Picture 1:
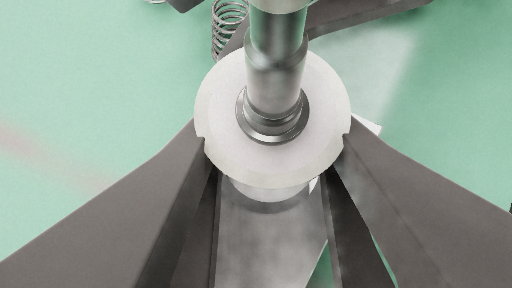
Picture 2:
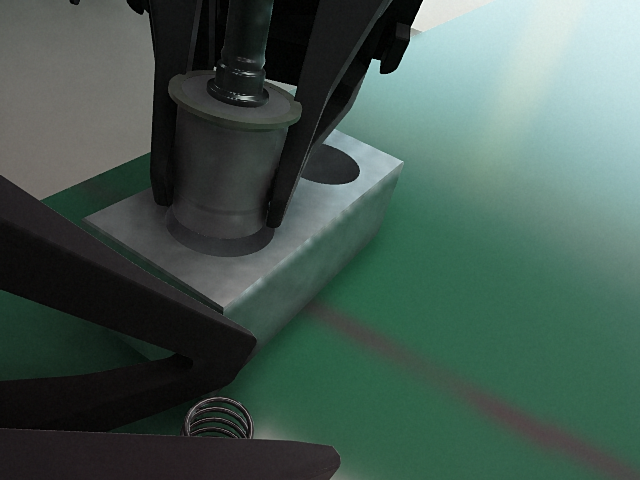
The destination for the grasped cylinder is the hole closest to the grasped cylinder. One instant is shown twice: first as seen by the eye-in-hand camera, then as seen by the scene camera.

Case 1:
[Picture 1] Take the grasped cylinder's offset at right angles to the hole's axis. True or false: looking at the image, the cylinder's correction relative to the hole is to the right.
False

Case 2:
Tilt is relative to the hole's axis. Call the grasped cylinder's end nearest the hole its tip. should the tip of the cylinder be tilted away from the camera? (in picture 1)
no

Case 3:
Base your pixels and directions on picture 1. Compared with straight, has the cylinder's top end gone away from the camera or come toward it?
Toward
